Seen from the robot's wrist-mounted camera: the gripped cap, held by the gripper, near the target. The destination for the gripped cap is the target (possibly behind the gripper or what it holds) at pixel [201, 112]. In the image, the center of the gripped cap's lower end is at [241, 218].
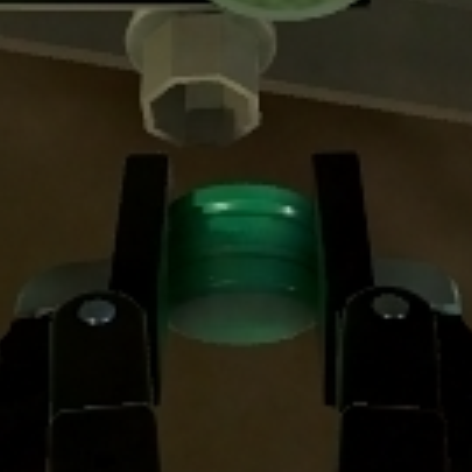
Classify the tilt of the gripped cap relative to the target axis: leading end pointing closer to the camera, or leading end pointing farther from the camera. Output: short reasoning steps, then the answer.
Leading end at [241, 218]
10 mm back along its center line: [241, 277]
If it were straight, that would be at [242, 273]
The difference has a component of 4.9 px farther from the camera
At about 3.39 px/mm, that's 4.9 / 3.39 = 1.4 mm
Its tail end leans asin(1.4 / 10) = 8° that way, so its leading end points closer to the camera
Answer: closer
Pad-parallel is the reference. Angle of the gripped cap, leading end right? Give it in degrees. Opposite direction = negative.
0
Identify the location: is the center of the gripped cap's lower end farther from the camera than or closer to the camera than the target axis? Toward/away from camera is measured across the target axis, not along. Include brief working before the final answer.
Leading end at [241, 218], target at [201, 112]
Gap along the axis ≈ 18.6 mm
Pushed straight on, it lands at [239, 125]
Its miss has a component of 13.3 px farther from the camera
Scale that way ≈ 3.7 px/mm
Offset = 13.3 / 3.7 = 3.6 mm
Answer: farther
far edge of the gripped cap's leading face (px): [240, 251]
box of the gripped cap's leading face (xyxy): [160, 182, 321, 251]
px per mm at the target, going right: 6.1
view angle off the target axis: 52 degrees
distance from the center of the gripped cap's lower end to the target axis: 7.3 mm
